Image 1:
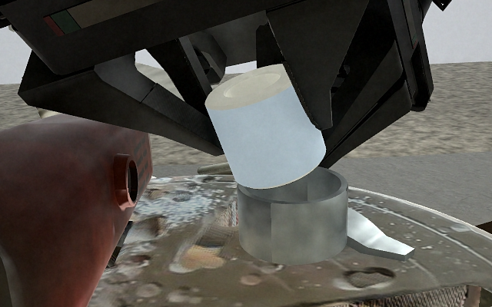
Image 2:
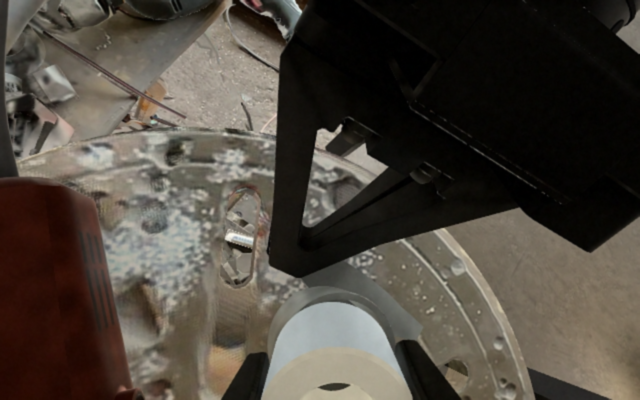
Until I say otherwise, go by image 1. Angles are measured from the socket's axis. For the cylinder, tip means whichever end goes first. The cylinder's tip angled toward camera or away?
away

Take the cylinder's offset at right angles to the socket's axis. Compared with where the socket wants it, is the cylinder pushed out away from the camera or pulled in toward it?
Pushed out

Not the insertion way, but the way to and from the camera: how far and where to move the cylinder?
2.3 mm closer to the camera

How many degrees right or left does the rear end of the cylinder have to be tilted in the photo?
16.4° right.

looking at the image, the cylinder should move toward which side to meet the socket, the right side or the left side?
the right side
